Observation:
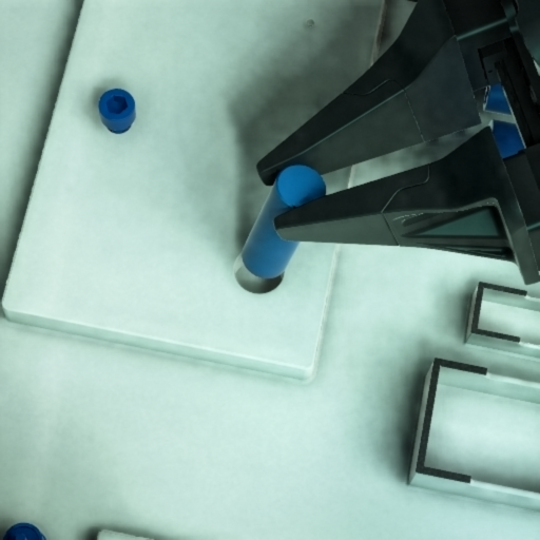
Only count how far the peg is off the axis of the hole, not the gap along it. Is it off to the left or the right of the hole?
right
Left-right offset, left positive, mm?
-1 mm
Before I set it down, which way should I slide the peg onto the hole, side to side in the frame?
Left
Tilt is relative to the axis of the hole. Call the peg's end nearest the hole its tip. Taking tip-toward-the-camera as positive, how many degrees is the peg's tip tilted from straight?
7.3 degrees
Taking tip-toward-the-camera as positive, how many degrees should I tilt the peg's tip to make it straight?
-7.3 degrees
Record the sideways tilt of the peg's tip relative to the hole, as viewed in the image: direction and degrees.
Left, 10.2°
